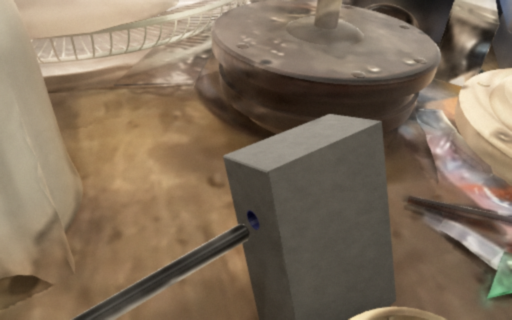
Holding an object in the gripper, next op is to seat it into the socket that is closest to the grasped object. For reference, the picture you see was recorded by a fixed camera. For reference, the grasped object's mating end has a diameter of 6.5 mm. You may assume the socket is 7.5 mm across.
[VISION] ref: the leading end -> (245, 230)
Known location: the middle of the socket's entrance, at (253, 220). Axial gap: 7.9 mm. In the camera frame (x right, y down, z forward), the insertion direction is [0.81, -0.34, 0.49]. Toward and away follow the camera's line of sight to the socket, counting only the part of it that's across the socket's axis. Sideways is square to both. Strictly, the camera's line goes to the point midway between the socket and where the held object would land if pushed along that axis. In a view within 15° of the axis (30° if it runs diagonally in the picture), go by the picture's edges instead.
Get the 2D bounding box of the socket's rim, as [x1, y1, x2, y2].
[247, 211, 258, 229]
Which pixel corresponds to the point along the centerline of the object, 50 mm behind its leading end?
(115, 306)
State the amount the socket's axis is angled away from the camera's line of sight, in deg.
64°
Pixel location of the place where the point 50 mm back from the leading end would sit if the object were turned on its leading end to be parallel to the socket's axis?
(112, 298)
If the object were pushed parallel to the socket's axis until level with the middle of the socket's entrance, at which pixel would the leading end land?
(262, 221)
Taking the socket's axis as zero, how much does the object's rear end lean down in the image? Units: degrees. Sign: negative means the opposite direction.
3
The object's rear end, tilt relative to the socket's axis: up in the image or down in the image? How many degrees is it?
Down, 3°
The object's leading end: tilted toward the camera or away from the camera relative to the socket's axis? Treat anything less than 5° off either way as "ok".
ok
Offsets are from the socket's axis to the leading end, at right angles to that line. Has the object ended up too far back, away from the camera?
No
